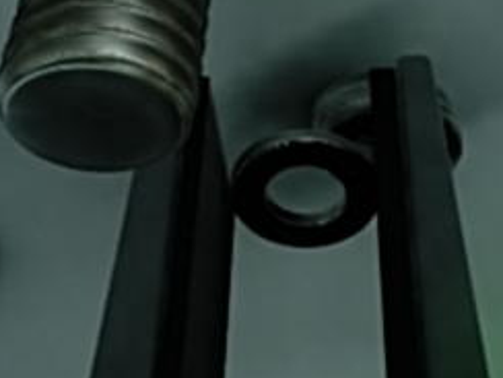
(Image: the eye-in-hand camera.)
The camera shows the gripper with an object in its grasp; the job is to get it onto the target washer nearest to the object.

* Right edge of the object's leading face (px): (380, 183)
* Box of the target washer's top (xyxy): [316, 108, 463, 194]
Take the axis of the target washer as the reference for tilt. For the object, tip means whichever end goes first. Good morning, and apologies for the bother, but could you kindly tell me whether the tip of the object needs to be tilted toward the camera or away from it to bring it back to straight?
Toward
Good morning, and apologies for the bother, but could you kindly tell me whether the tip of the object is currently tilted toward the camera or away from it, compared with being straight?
Away
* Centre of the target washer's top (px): (389, 153)
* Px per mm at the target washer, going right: 7.5
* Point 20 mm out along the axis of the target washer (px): (397, 303)
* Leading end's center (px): (305, 184)
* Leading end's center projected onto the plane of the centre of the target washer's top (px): (306, 153)
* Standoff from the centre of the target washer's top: 0.4 cm
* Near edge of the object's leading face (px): (302, 127)
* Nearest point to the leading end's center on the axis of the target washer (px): (391, 183)
